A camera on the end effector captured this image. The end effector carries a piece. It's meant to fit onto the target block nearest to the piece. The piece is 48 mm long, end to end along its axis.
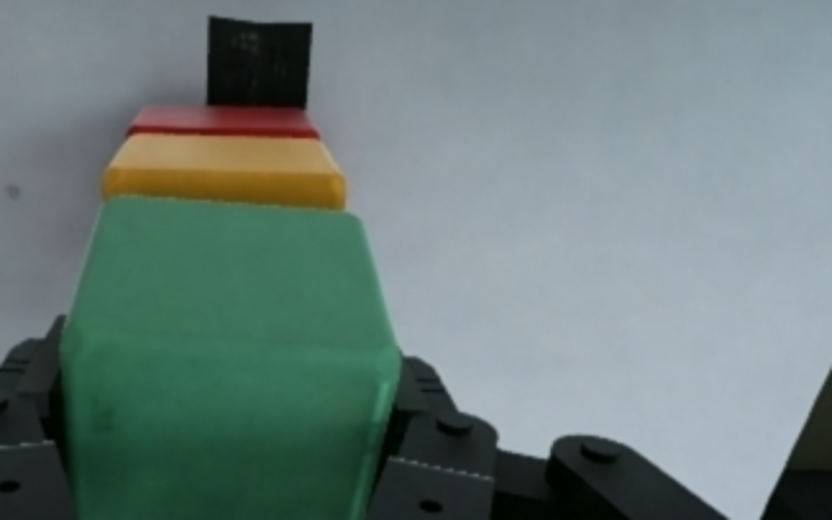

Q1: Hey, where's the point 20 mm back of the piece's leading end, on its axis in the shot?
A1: (223, 371)
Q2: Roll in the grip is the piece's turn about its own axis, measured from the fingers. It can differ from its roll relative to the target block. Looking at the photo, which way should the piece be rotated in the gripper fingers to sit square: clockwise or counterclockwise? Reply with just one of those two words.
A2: counterclockwise
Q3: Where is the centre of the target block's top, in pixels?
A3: (222, 292)
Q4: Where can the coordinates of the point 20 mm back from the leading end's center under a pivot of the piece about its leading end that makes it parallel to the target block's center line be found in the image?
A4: (224, 350)
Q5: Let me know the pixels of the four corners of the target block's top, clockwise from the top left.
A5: (101, 171), (347, 178), (328, 399), (110, 394)
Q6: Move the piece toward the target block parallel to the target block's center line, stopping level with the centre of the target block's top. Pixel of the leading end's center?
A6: (225, 301)
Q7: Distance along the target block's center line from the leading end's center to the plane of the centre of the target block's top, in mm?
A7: 5.9 mm
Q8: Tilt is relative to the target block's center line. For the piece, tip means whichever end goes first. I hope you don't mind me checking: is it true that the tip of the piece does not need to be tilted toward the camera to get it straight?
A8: Yes
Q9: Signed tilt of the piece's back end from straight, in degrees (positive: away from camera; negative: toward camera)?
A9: +12°
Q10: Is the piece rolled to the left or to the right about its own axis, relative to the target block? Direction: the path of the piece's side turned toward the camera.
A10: Right
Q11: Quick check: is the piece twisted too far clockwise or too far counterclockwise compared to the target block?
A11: clockwise
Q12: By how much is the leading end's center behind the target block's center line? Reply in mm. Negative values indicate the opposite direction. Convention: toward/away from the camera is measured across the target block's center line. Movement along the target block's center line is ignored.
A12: 2.0
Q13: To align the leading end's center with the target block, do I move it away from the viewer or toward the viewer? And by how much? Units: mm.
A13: Toward, 2.0 mm
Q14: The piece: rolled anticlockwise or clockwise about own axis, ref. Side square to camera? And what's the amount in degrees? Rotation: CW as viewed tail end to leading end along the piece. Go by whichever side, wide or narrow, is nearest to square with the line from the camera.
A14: Clockwise, 3°
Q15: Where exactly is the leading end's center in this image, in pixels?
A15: (225, 311)
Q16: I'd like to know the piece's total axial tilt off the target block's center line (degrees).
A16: 12°
